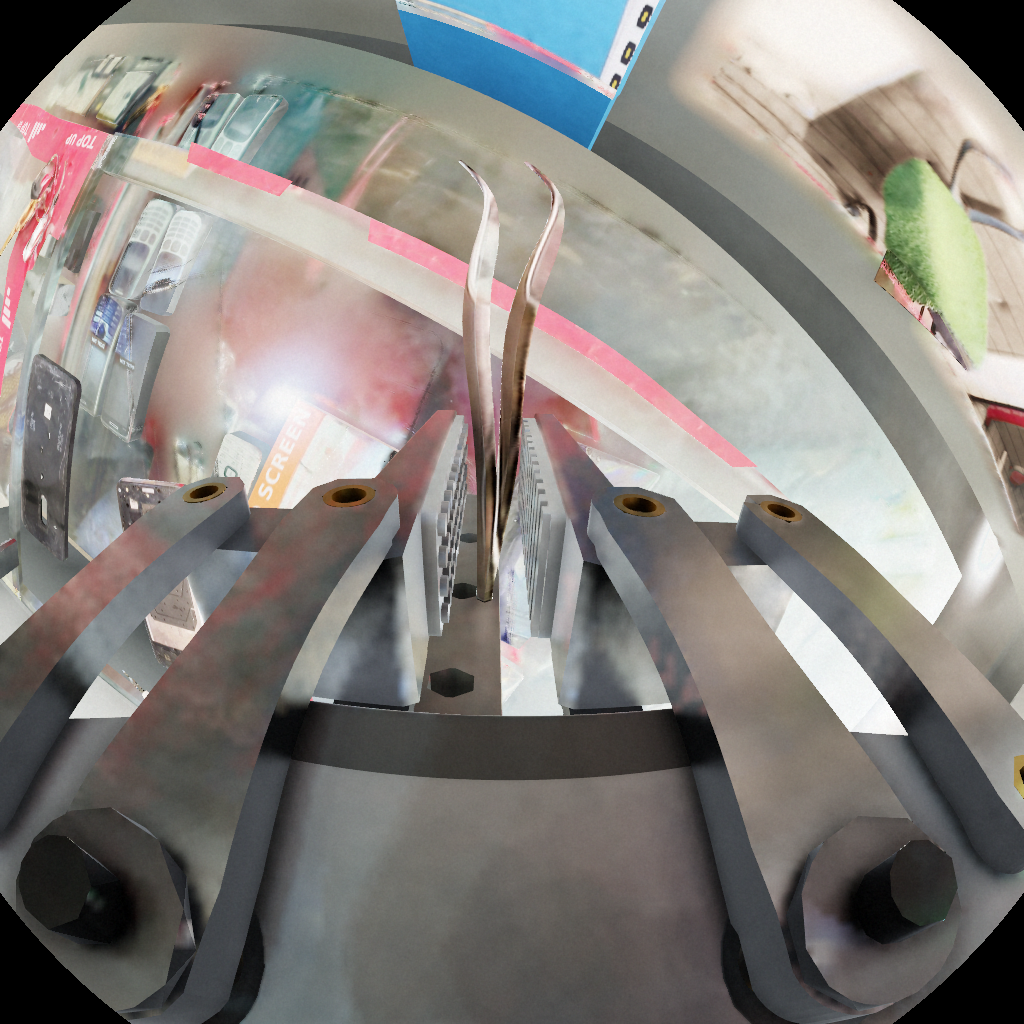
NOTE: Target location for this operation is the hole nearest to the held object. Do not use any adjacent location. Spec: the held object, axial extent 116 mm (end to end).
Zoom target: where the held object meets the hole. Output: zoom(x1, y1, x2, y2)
zoom(410, 480, 570, 640)
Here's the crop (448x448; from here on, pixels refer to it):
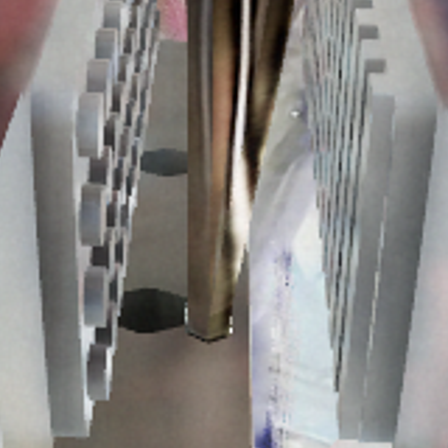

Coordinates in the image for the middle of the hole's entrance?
(147, 309)

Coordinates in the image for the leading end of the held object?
(207, 328)

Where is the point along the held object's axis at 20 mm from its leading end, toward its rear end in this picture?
(218, 172)

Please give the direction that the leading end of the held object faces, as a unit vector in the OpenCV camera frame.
[-0.09, 0.87, 0.49]

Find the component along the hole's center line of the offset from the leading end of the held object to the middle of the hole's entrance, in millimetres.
1.3

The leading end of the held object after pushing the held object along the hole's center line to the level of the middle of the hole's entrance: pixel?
(207, 338)

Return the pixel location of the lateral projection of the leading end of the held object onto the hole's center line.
(147, 300)

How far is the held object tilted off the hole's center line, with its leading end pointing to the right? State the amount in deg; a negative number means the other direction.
-1.0

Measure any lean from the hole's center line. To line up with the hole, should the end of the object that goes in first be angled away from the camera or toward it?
toward

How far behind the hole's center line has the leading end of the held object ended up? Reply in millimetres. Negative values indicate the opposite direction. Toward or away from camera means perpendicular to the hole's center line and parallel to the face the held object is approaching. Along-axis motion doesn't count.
-5.8
